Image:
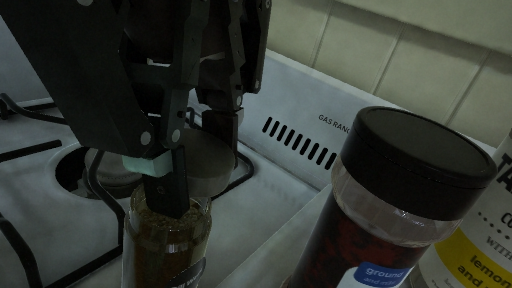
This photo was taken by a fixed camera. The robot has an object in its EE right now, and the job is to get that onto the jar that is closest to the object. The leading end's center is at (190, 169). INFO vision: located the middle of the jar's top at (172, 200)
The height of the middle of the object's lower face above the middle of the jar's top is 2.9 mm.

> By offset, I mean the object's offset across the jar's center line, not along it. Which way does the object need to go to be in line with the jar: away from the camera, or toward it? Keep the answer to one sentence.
It needs to go toward the camera.
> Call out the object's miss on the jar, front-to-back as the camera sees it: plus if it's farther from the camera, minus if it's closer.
+22.6 mm
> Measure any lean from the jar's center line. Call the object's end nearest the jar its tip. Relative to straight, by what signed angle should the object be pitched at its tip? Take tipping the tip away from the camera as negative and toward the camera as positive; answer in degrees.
+2°
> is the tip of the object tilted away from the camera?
yes
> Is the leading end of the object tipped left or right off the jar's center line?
Left
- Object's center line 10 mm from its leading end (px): (194, 155)
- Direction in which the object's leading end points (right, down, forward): [-0.31, 0.80, 0.51]
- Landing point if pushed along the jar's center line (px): (189, 174)
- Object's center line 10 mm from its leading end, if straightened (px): (192, 155)
